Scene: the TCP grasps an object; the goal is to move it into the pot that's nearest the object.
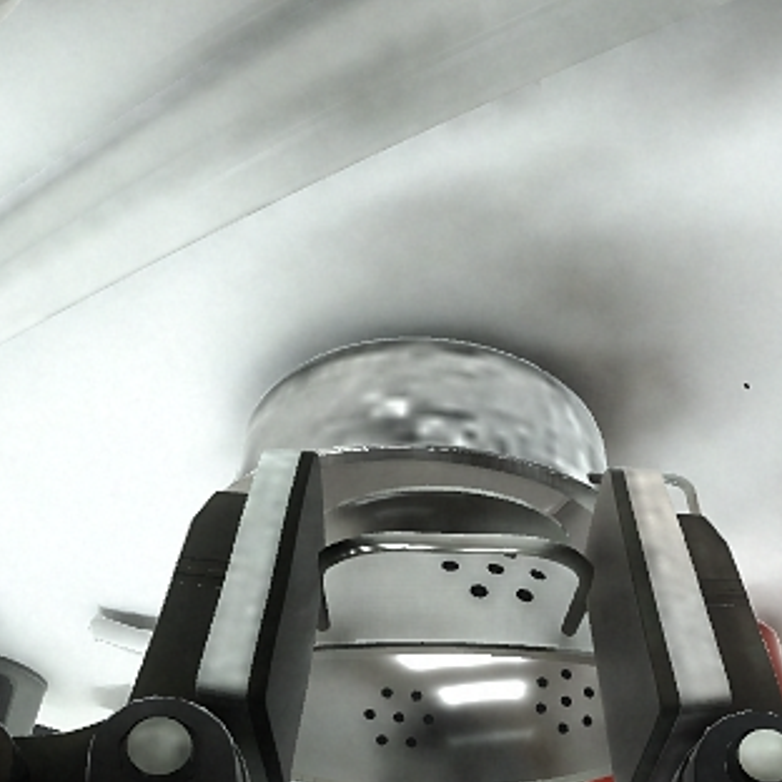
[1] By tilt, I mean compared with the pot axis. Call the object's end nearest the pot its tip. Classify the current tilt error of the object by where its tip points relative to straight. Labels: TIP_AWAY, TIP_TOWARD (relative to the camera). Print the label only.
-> TIP_TOWARD
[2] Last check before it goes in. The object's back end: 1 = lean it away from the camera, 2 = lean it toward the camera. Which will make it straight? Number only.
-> 2
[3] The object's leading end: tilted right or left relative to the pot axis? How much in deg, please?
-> 1° left
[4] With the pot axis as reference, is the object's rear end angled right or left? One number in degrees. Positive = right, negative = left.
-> 1
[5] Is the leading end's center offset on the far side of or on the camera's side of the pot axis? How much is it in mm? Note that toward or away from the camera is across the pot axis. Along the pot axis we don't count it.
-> 16.5 mm to the camera's side
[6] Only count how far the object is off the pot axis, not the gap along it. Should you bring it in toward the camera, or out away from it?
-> Out away from it
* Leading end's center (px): [436, 559]
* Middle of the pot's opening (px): [419, 579]
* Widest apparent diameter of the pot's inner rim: 400 px
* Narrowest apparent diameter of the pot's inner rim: 192 px
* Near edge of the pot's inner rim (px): [421, 462]
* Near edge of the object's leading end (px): [440, 485]
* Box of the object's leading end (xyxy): [301, 485, 571, 613]
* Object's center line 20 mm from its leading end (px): [436, 646]
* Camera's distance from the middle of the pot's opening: 18.9 cm
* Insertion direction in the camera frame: [-0.03, -0.63, 0.77]
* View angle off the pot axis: 62°
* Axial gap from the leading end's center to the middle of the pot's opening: 3.7 mm
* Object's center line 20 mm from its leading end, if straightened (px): [434, 645]
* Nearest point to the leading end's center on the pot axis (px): [418, 593]
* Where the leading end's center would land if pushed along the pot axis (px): [436, 544]
